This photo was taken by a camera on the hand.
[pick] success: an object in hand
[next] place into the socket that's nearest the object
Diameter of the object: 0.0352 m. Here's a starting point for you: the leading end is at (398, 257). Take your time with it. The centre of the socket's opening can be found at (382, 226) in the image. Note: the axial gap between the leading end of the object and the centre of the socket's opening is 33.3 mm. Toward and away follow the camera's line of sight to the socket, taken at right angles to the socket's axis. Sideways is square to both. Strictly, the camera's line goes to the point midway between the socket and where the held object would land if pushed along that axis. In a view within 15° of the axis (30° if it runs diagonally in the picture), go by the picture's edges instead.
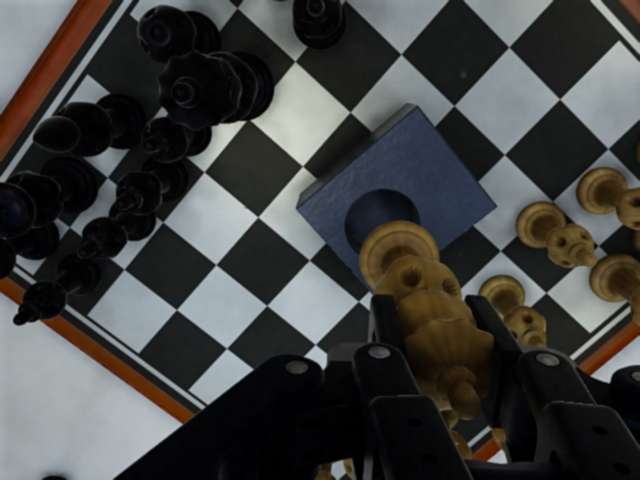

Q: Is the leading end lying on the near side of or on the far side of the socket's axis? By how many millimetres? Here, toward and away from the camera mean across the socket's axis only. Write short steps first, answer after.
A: Leading end at (398, 257), socket at (382, 226)
Gap along the axis ≈ 33.3 mm
Pushed straight in, it lands at (390, 237)
Its miss has a component of 12.7 px to the far side
Scale that way ≈ 1.89 px/mm
Offset = 12.7 / 1.89 = 6.7 mm
Answer: Far side, 6.7 mm
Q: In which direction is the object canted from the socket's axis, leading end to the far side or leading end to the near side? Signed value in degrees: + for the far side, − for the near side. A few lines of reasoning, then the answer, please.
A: If it were straight, the object would be seen about 20° from end-on
It's seen about 19° from end-on
Its tail end leans 20 - 19 = 1° to the near side, so its leading end points to the far side
Answer: +1
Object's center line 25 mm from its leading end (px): (405, 276)
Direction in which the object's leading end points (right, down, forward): [0.03, -0.26, 0.96]
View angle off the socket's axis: 16°
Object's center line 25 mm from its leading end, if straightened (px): (405, 277)
